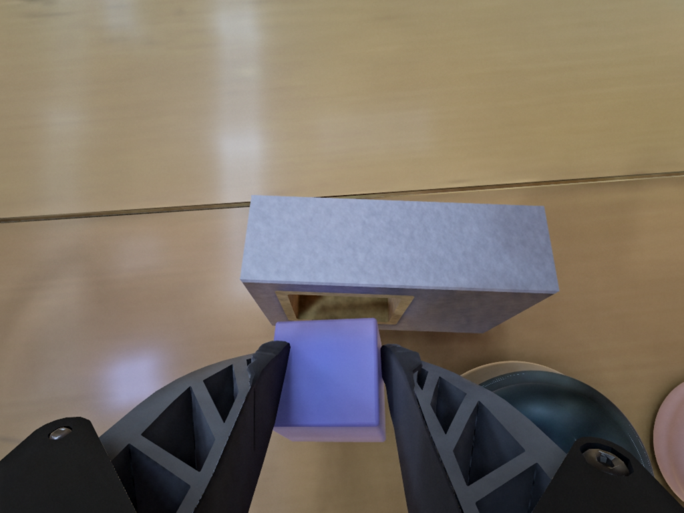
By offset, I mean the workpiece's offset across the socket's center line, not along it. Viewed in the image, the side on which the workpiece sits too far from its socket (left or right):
Left

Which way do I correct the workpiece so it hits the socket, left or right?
right

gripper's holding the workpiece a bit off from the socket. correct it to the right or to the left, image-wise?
to the right

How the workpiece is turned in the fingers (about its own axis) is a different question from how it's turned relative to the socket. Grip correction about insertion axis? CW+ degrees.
+10°

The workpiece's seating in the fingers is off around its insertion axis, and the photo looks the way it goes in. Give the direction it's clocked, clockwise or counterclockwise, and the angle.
counterclockwise, 10°

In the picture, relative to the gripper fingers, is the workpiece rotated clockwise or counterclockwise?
It's rotated counterclockwise.

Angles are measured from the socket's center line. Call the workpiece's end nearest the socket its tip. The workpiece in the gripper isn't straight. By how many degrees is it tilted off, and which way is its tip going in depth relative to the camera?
11°, tip away from the camera

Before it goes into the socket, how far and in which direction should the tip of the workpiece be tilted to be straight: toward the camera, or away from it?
11° toward the camera

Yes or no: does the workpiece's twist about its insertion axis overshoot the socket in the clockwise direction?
No

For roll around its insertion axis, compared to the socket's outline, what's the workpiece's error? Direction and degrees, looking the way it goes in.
Counterclockwise 10°

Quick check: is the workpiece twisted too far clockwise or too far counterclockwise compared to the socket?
counterclockwise

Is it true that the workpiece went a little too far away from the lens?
Yes

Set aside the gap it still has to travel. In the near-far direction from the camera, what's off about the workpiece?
It's too far from the camera.

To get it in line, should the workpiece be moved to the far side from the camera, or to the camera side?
To the camera side, 5.5 mm.
